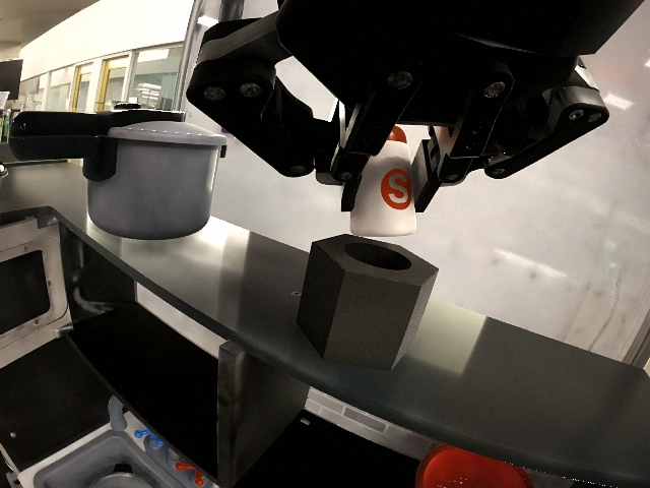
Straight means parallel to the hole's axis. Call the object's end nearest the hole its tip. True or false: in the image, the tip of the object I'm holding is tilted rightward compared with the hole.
True
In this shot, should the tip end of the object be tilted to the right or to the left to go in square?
It should be tilted to the left.
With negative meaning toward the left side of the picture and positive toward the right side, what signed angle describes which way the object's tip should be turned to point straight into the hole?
-16°
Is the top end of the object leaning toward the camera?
No
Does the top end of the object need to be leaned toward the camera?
Yes
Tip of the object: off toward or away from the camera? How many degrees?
Toward, 9°
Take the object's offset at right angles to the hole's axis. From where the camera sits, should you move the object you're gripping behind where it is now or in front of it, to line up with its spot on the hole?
In front
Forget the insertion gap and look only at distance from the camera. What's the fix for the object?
Move it toward the camera.
